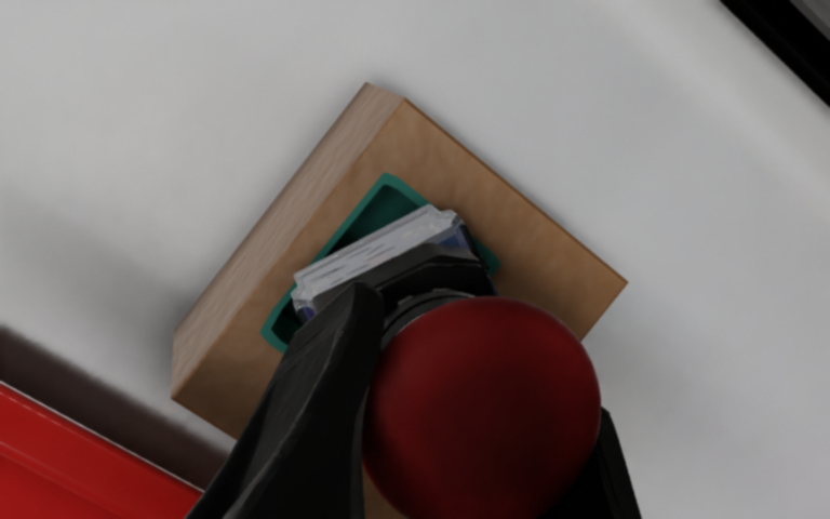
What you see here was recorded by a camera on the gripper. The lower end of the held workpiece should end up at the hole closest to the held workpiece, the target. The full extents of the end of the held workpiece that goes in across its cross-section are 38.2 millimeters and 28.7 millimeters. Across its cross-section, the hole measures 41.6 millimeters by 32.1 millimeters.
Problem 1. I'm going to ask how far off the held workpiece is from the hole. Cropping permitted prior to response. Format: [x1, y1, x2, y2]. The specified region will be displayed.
[220, 90, 630, 500]
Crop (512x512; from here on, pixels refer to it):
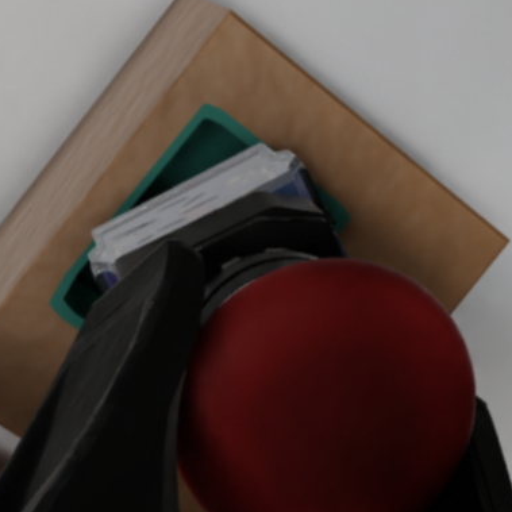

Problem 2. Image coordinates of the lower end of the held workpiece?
(211, 254)

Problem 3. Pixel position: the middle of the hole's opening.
(201, 258)

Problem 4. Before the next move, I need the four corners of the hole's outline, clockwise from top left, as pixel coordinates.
(204, 111), (341, 218), (198, 397), (56, 301)

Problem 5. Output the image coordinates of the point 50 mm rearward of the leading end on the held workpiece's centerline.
(282, 355)

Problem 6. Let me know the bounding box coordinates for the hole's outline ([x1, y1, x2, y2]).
[56, 111, 341, 397]

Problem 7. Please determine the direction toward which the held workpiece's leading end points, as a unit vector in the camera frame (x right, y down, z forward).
[-0.22, -0.24, 0.95]

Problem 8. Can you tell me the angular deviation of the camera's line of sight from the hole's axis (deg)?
20°

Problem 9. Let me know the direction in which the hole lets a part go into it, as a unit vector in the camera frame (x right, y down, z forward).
[-0.22, -0.24, 0.95]

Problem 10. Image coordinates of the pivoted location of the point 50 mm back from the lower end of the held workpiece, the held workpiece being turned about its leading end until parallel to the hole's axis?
(283, 356)

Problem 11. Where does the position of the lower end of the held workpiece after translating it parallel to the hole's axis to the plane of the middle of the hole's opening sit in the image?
(208, 250)

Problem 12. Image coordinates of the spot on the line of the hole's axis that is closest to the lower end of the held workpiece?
(204, 262)

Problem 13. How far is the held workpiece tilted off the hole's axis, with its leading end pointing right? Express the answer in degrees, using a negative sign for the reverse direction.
0

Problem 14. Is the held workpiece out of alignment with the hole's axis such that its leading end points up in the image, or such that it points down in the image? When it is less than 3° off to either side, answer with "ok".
ok

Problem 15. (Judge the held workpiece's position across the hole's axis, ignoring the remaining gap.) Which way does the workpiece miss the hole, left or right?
right

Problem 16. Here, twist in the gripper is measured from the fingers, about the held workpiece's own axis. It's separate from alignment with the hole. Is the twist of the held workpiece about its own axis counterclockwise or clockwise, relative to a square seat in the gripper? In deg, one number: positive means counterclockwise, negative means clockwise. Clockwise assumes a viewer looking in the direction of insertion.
-32

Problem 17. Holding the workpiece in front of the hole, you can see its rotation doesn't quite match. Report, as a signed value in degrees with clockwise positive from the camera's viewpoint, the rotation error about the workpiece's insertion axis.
+25 degrees

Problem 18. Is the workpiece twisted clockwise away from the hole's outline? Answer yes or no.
Yes

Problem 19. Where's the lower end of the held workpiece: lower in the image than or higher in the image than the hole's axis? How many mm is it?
higher, 1 mm

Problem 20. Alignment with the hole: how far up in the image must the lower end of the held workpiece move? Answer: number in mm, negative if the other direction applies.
-1
